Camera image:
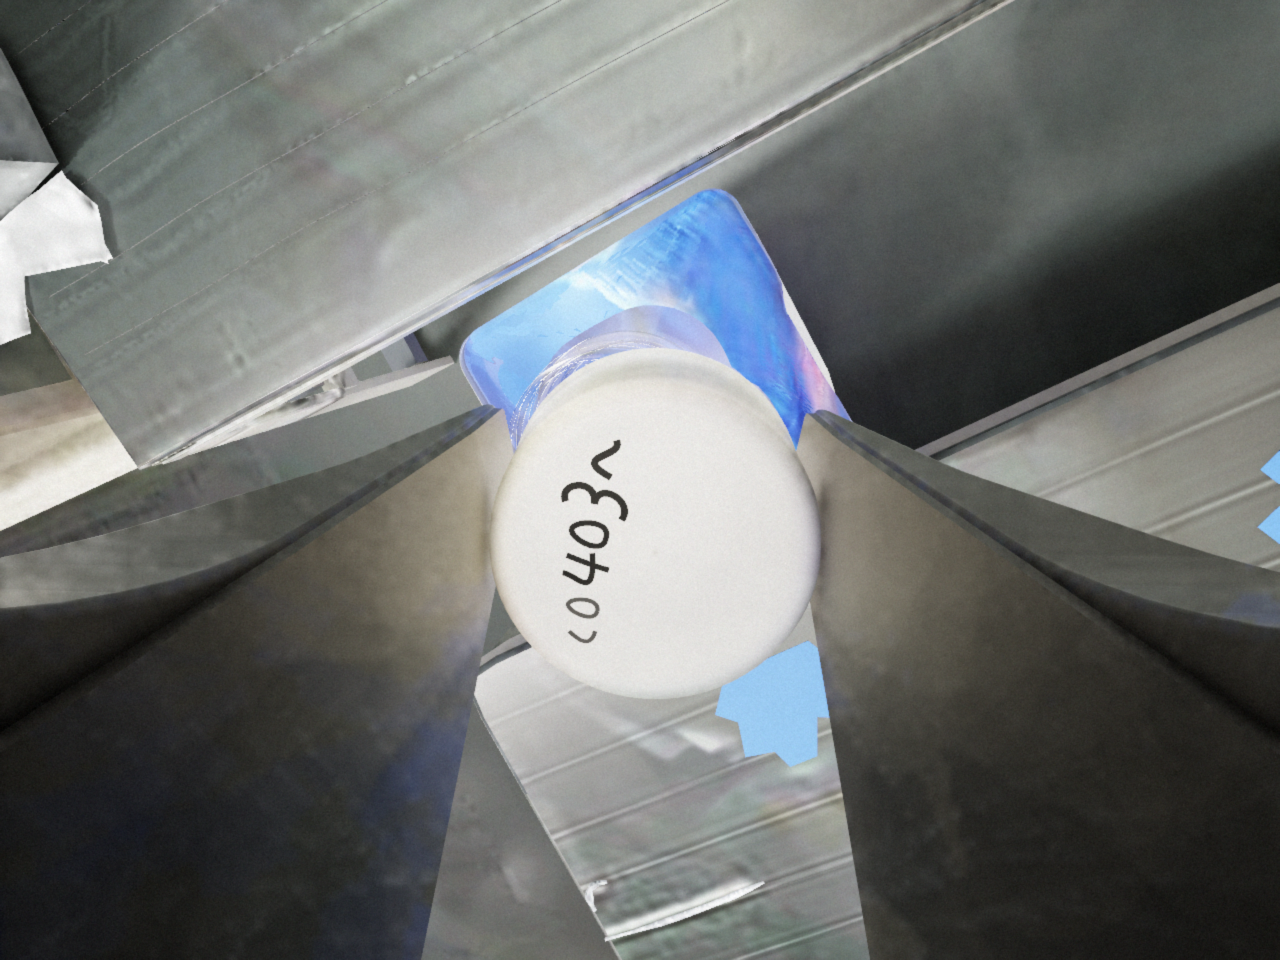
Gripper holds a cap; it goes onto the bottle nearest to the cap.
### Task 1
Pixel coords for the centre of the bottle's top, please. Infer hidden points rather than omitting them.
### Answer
(595, 447)
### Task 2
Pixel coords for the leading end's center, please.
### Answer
(655, 490)
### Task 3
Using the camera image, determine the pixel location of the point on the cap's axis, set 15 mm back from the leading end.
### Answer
(655, 523)
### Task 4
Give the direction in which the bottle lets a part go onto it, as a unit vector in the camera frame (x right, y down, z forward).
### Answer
[0.17, -0.23, 0.96]
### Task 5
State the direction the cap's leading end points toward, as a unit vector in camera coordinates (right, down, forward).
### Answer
[0.02, -0.27, 0.96]
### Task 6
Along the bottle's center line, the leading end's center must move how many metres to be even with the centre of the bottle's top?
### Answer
0.0295 m
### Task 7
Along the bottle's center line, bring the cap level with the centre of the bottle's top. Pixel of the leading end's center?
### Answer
(680, 449)
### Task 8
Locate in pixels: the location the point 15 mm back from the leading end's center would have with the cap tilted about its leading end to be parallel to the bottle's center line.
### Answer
(637, 519)
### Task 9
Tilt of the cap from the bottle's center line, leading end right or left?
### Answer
Left
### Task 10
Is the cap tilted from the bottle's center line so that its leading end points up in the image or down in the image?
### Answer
Up
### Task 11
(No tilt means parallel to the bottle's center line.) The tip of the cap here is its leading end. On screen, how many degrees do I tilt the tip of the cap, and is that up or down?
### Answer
1.8°, down
